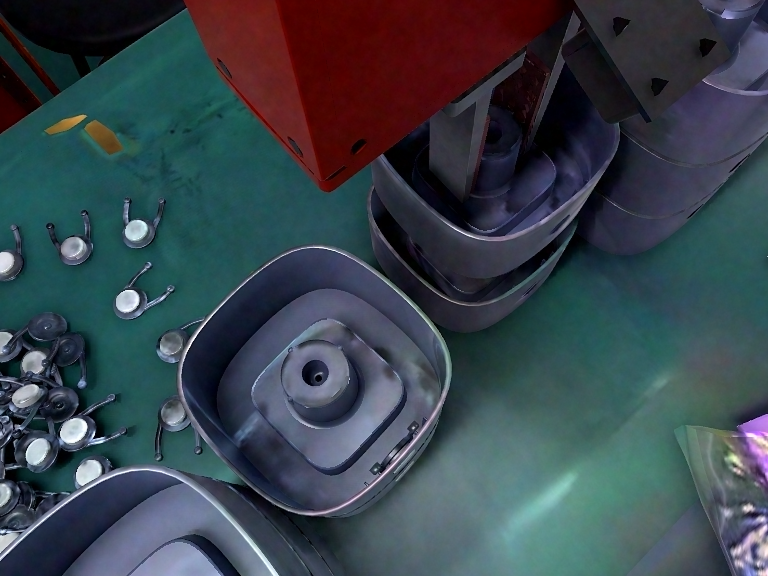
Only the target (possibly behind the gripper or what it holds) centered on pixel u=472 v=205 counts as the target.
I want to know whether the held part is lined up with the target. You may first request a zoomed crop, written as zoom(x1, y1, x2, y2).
zoom(230, 0, 690, 460)
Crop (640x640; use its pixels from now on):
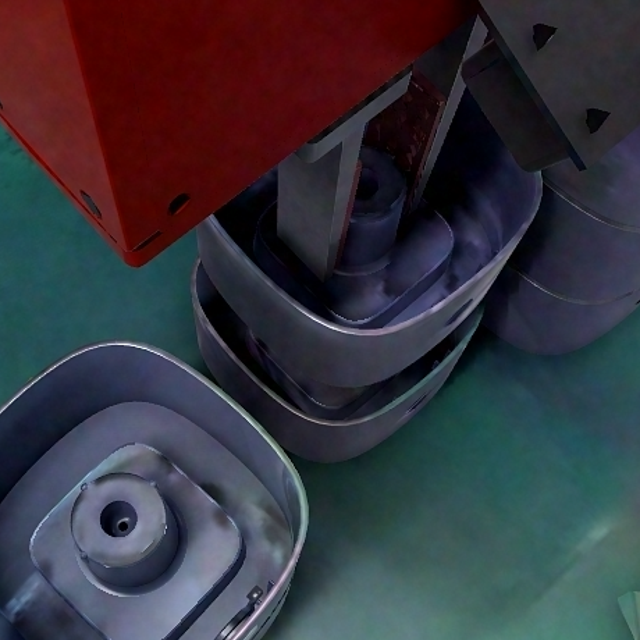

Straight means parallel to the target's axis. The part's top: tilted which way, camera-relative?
Toward the camera.

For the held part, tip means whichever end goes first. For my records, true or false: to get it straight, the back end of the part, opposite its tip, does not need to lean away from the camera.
False

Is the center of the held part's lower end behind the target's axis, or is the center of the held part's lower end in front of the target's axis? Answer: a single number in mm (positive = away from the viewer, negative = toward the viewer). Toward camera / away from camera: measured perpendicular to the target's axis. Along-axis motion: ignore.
8.9

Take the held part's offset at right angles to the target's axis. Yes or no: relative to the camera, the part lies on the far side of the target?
Yes

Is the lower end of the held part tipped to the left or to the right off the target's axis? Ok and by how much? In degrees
0.9° left

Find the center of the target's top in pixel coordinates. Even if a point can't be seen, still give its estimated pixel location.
(336, 286)

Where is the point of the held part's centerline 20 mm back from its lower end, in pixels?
(354, 216)

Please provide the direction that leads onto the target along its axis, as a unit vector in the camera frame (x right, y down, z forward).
[0.03, 0.34, 0.94]

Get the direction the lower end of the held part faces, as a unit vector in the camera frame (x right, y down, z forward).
[0.03, 0.31, 0.95]

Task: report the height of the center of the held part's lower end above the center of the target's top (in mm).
8.5

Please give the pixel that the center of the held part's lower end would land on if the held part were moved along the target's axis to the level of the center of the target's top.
(343, 262)

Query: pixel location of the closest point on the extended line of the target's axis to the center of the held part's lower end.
(339, 273)

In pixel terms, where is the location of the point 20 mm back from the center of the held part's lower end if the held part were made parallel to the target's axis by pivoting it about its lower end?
(353, 213)
